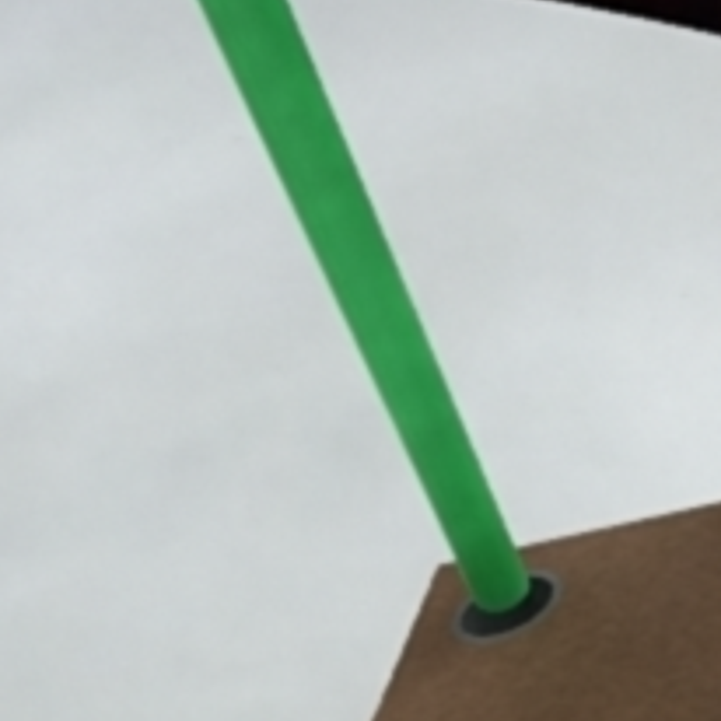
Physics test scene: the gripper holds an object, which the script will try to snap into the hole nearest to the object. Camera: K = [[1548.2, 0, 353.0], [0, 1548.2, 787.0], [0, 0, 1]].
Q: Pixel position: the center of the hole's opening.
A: [506, 605]
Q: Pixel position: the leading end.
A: [501, 590]
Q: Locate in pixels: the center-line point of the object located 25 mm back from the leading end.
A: [443, 455]
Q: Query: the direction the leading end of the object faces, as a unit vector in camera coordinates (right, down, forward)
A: [0.36, 0.57, 0.74]
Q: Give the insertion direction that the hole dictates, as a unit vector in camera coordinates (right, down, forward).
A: [0.41, 0.74, 0.54]
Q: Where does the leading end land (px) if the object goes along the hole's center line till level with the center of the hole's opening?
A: [508, 605]
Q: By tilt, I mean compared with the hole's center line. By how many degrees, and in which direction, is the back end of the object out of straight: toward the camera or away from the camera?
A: 15°, toward the camera
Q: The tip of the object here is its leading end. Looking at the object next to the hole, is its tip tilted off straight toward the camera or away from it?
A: Its tip is tilted off away from the camera.
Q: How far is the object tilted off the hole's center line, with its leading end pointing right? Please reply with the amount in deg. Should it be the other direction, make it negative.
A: 0
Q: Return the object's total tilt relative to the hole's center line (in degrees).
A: 15
